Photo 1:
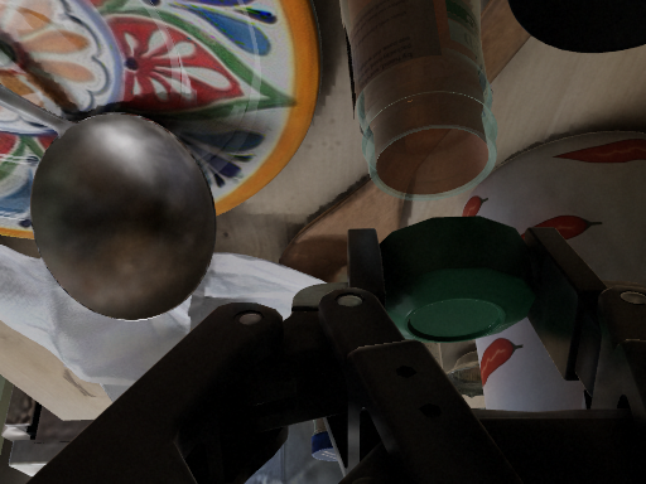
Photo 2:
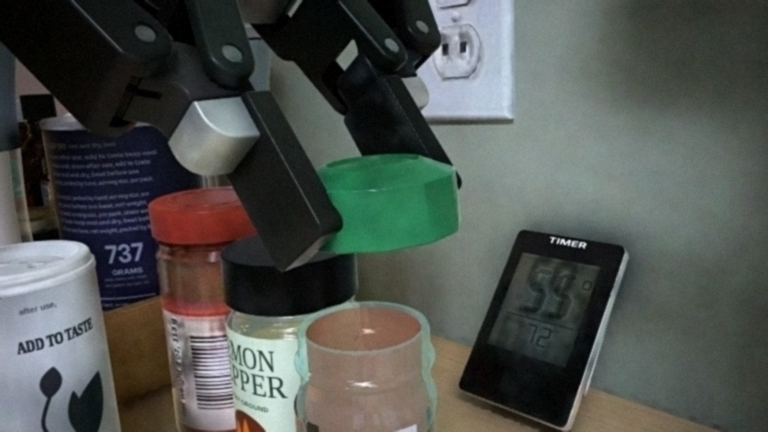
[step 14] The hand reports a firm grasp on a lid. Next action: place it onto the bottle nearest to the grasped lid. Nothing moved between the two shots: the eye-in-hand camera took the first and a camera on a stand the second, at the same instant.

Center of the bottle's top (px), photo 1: (432, 165)
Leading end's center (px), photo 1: (446, 261)
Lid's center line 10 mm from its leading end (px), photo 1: (450, 294)
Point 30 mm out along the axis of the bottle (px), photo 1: (446, 262)
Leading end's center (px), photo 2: (379, 230)
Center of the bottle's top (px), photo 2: (363, 325)
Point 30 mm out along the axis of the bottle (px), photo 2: (358, 214)
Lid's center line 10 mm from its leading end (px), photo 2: (375, 191)
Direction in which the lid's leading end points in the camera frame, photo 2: [0.09, 0.97, 0.21]
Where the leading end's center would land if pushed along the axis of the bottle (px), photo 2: (383, 328)
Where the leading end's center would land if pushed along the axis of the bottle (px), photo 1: (434, 178)
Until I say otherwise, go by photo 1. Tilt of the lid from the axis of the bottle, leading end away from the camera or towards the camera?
Away
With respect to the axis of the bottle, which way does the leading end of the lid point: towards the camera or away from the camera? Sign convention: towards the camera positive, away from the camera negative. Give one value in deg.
-3
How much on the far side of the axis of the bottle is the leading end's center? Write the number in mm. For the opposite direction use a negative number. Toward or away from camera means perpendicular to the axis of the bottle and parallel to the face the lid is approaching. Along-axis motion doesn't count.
6.0
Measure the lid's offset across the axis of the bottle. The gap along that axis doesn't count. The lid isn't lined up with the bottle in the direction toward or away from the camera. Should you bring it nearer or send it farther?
Nearer
